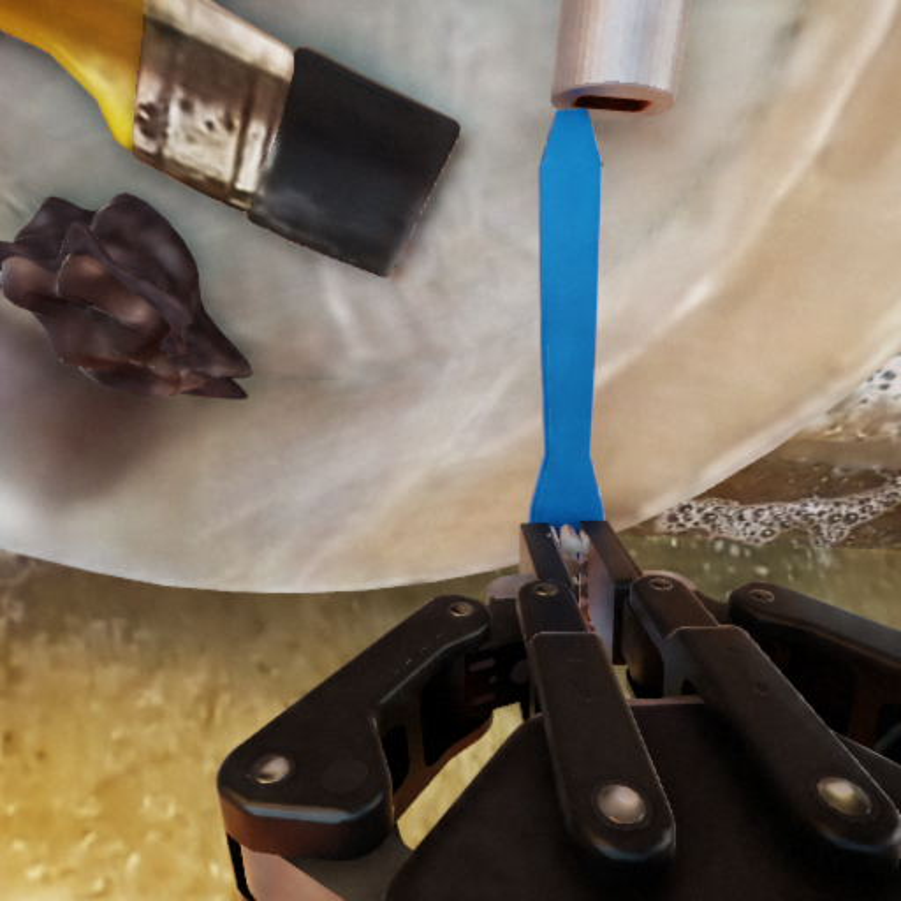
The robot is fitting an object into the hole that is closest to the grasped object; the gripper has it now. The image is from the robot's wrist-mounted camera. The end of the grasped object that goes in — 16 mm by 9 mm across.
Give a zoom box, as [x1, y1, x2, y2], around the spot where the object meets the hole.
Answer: [390, 20, 740, 370]
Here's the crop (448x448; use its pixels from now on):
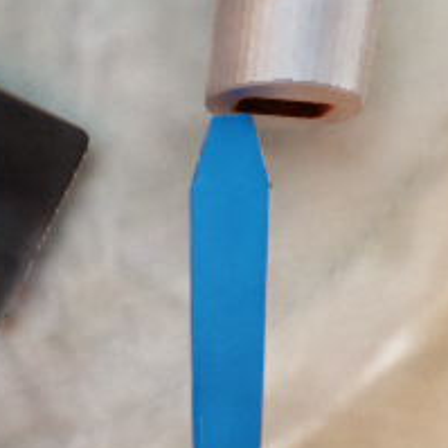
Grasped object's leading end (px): [229, 119]
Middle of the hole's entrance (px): [282, 108]
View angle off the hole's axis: 76°
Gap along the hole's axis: 2.1 mm
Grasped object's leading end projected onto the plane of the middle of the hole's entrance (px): [231, 107]
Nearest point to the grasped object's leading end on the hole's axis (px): [280, 120]
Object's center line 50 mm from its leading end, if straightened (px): [200, 377]
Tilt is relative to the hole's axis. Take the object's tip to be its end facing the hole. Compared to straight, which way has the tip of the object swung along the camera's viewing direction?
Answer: Away from the camera
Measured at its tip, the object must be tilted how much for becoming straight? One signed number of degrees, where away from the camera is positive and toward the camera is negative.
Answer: -3°
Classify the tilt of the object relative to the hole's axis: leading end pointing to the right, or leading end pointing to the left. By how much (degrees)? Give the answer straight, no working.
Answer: Left, 7°
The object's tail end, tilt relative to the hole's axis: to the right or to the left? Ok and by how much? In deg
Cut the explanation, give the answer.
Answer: Right, 7°
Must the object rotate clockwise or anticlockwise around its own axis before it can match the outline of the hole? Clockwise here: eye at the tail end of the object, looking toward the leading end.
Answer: Clockwise
